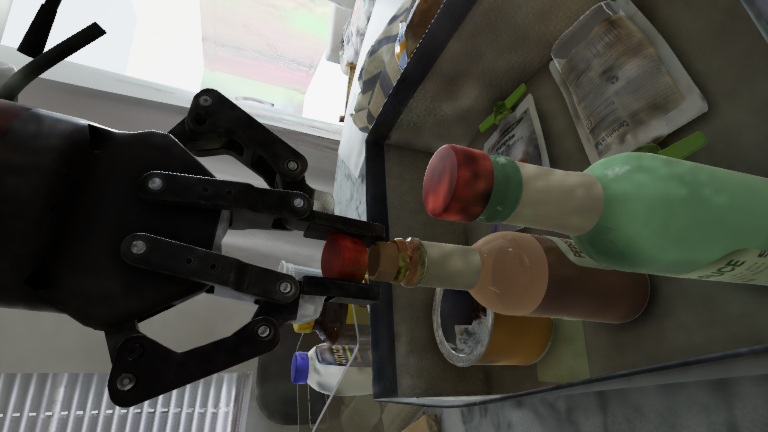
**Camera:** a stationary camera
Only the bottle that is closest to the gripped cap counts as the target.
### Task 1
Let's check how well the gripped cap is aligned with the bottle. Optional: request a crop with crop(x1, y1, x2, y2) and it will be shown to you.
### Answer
crop(300, 230, 400, 330)
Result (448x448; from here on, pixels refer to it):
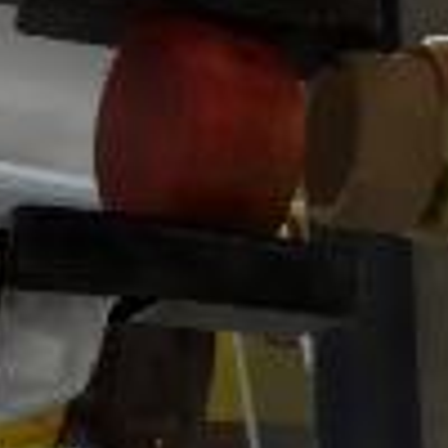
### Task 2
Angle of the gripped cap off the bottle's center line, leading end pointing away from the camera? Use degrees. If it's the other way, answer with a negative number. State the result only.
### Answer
13
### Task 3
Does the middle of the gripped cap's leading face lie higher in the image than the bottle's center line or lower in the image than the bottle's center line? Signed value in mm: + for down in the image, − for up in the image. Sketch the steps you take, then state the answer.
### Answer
Leading end at (246, 150), bottle at (329, 136)
Gap along the axis ≈ 9.8 mm
Pushed straight on, it lands at (327, 158)
Its miss has a component of 22.9 px down in the image
Scale that way ≈ 8.87 px/mm
Offset = 22.9 / 8.87 = 2.6 mm
Answer: 2.6
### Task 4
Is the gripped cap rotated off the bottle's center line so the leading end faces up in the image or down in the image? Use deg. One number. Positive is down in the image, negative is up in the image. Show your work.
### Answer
Leading end at (246, 150)
10 mm back along its center line: (167, 135)
If it were straight, that would be at (159, 141)
The difference has a component of 7.7 px up in the image
At about 9.26 px/mm, that's 7.7 / 9.26 = 0.8 mm
Its back end leans asin(0.8 / 10) = 5° that way, so its leading end points down in the image
Answer: 5
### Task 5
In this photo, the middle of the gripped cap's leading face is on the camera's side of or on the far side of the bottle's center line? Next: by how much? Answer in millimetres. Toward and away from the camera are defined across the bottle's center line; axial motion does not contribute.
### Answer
Camera's side, 0.4 mm
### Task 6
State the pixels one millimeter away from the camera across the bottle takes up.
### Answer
3.1
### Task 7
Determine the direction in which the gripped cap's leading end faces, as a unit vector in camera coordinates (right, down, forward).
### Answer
[0.81, 0.23, 0.54]
